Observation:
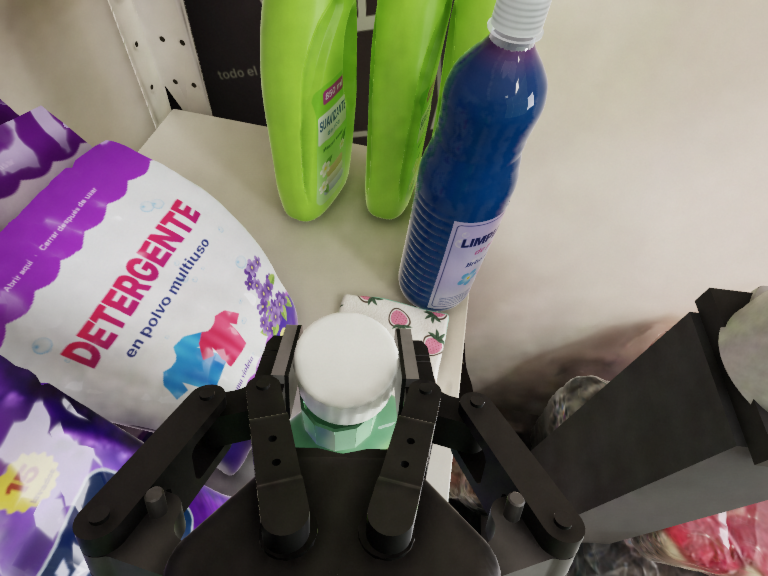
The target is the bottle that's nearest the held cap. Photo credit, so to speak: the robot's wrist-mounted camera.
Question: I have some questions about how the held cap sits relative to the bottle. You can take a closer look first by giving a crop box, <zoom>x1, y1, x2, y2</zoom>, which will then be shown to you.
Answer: <zoom>270, 300, 450, 480</zoom>
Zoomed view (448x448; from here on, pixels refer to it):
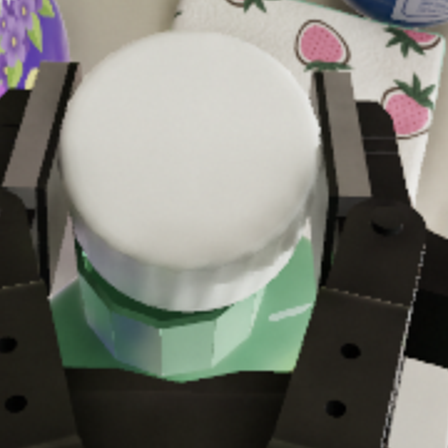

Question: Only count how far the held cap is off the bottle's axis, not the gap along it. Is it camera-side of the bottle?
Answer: No.

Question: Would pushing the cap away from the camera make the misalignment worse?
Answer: Yes

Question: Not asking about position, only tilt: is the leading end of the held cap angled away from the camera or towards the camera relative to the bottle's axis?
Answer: away
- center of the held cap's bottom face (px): [190, 198]
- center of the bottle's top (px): [172, 228]
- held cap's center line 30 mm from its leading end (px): [192, 149]
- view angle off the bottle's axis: 23°
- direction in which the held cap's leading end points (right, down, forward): [-0.08, 0.44, 0.89]
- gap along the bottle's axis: 5.2 mm
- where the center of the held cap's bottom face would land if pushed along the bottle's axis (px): [189, 210]
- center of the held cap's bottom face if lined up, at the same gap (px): [172, 217]
